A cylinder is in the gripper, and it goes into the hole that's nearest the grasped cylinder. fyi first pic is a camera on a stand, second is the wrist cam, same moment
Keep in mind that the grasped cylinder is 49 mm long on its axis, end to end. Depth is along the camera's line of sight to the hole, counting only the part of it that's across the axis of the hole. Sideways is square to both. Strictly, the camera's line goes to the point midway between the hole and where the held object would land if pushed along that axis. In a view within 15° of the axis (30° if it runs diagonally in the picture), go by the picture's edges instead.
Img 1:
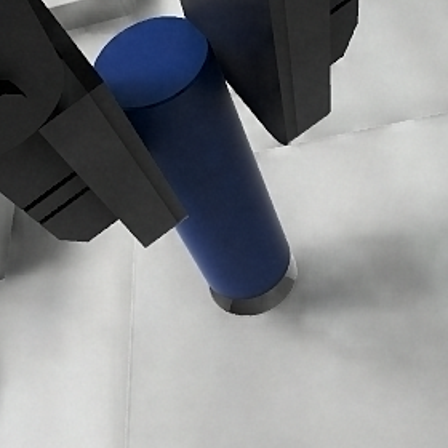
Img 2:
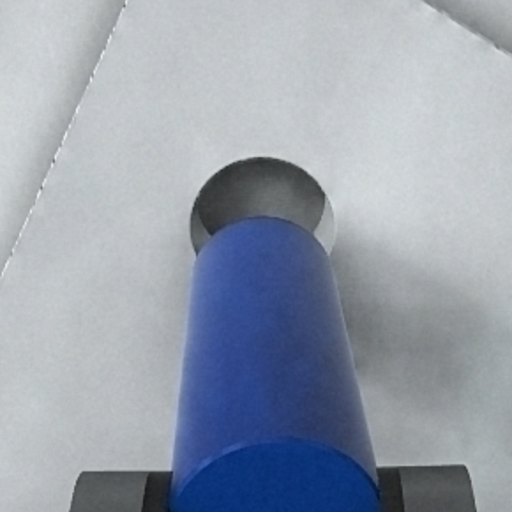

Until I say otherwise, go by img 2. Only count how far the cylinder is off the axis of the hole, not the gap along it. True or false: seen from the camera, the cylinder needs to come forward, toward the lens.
True
